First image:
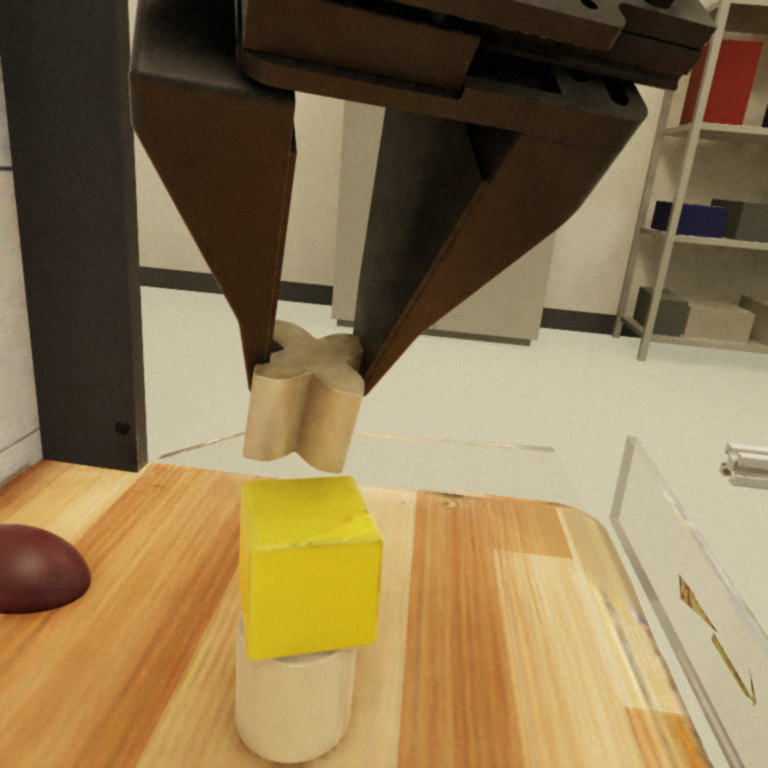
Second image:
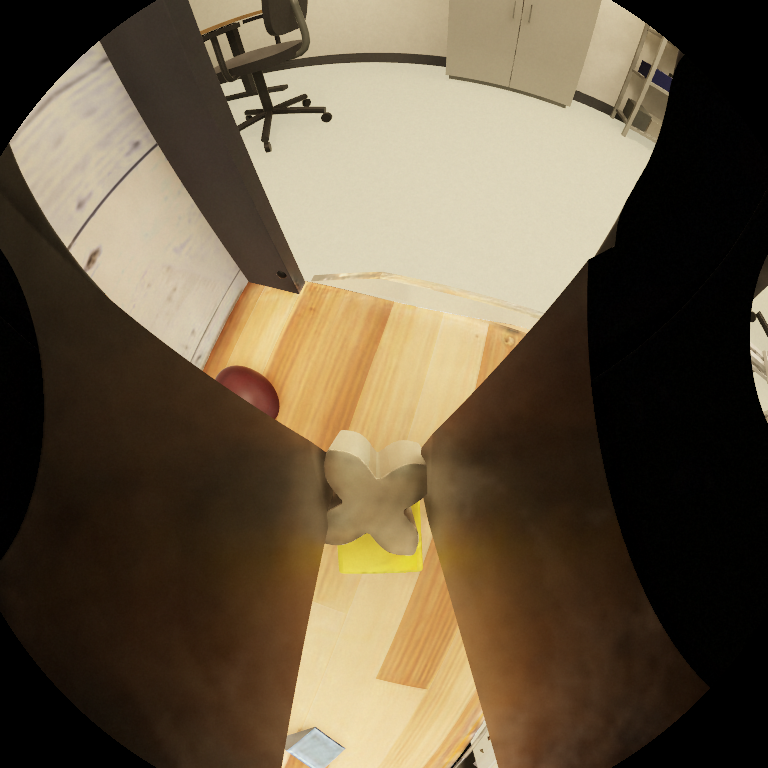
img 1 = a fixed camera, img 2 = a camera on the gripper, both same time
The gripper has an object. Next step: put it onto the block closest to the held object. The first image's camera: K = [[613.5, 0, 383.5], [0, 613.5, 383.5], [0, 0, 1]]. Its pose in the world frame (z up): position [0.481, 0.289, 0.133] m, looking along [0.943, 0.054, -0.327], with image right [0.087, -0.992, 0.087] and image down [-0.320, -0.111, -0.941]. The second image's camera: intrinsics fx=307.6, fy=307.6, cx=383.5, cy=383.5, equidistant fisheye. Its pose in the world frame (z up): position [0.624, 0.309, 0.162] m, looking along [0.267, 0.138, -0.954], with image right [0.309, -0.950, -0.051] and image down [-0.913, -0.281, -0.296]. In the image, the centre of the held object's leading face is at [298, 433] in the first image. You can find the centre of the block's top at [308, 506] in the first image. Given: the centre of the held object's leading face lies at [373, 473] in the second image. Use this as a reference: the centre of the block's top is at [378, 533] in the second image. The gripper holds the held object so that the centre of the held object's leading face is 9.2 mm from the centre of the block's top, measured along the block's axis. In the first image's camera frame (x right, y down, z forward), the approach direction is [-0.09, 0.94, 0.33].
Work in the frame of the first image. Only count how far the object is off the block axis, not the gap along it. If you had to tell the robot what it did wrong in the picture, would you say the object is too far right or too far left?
I'd say it's too far left.
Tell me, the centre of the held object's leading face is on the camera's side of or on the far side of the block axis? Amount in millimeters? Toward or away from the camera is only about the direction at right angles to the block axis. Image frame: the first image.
Far side, 19.8 mm
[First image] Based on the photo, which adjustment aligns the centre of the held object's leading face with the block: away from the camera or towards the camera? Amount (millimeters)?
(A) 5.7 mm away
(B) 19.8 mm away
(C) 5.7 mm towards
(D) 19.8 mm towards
D
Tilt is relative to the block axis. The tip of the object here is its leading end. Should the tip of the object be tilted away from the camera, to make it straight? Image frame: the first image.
No
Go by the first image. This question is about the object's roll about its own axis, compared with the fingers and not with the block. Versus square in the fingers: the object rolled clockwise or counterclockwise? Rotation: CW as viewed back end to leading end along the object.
Clockwise
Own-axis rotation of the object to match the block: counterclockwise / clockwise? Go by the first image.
Counterclockwise
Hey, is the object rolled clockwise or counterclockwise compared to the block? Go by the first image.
Clockwise
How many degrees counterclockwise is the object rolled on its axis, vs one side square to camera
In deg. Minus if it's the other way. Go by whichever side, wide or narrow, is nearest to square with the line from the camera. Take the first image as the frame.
1
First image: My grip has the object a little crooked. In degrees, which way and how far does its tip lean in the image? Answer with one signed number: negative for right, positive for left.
7°
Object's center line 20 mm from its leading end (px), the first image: [310, 371]
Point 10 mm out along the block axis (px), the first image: [310, 467]
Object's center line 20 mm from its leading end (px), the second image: [372, 499]
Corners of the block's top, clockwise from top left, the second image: [333, 491], [418, 487], [422, 572], [338, 574]
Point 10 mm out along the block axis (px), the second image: [375, 539]
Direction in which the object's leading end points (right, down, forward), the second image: [-0.03, -0.02, 1.00]
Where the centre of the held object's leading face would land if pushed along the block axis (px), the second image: [375, 474]
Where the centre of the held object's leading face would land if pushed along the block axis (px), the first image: [296, 466]
